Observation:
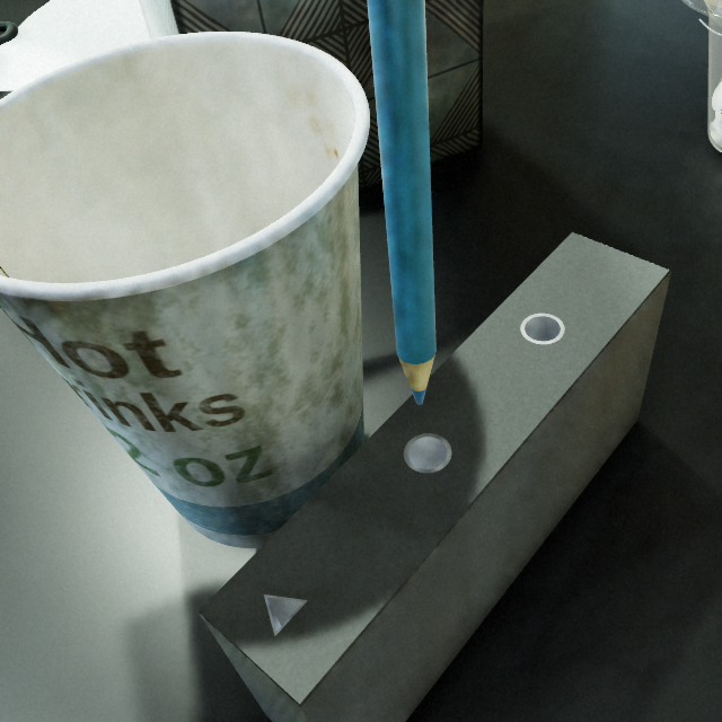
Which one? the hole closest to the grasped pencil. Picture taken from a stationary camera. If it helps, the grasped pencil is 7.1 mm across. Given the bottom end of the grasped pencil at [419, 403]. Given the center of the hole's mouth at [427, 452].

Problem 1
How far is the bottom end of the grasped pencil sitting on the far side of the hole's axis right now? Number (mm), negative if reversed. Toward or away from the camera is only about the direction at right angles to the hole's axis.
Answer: 0.5
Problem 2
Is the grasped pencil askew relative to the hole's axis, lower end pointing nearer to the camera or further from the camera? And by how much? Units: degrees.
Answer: nearer, 2 degrees
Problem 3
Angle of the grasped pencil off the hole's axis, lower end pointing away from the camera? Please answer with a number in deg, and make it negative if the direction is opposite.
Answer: -2
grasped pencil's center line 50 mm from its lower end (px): [406, 180]
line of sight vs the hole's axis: 35 degrees
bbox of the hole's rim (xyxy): [408, 436, 447, 469]
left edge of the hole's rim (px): [408, 454]
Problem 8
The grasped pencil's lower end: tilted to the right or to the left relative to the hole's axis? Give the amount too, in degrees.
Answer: left, 2 degrees
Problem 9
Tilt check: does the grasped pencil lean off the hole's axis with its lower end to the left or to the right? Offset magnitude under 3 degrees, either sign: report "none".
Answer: none
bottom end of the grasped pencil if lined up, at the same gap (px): [422, 405]
